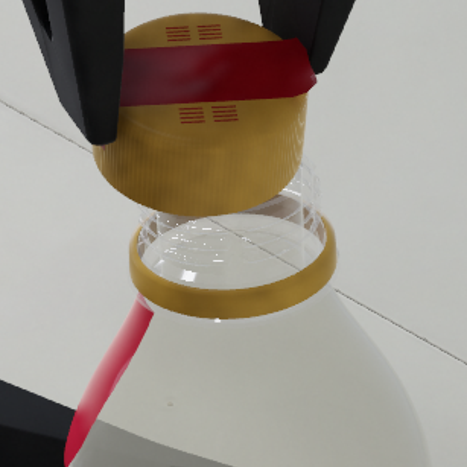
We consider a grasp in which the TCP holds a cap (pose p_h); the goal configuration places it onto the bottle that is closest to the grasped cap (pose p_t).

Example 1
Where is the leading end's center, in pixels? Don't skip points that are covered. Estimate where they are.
(196, 144)
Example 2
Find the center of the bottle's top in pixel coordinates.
(226, 170)
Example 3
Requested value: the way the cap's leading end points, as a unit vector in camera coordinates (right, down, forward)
[0.05, 0.67, 0.74]
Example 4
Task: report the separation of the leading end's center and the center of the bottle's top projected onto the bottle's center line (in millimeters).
8.1
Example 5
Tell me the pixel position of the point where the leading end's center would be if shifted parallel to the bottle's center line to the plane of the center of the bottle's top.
(200, 193)
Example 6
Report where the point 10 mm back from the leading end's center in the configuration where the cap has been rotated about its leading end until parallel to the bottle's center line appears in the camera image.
(191, 81)
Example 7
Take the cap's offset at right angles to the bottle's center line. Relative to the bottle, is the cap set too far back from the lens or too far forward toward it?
Too far forward toward the lens, 5.9 mm.
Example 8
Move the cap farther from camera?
Yes
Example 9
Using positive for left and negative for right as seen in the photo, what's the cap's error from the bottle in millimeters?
+4.0 mm
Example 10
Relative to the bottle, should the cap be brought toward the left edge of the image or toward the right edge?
It should be brought toward the right edge.
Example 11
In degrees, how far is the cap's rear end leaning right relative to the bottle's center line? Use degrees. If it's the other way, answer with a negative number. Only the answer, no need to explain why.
+6
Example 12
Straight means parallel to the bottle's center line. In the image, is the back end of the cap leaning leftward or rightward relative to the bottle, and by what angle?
Rightward, 6°
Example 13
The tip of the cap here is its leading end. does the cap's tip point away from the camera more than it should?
yes
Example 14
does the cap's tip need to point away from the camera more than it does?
no
